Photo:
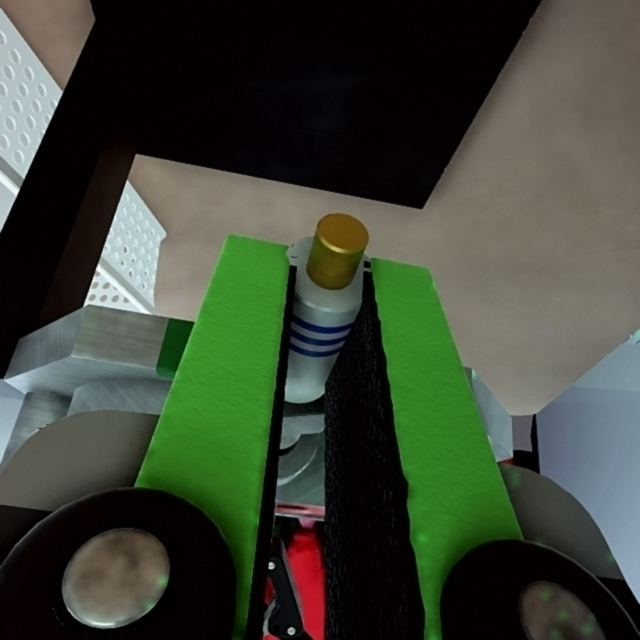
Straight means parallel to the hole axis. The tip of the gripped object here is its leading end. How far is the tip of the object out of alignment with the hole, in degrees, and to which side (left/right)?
3 degrees, left
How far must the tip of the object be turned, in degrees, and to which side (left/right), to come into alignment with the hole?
3 degrees, right
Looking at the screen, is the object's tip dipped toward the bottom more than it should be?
Yes
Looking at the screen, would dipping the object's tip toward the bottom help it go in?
No
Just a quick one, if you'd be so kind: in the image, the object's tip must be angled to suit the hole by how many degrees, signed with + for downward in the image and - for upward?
-10°
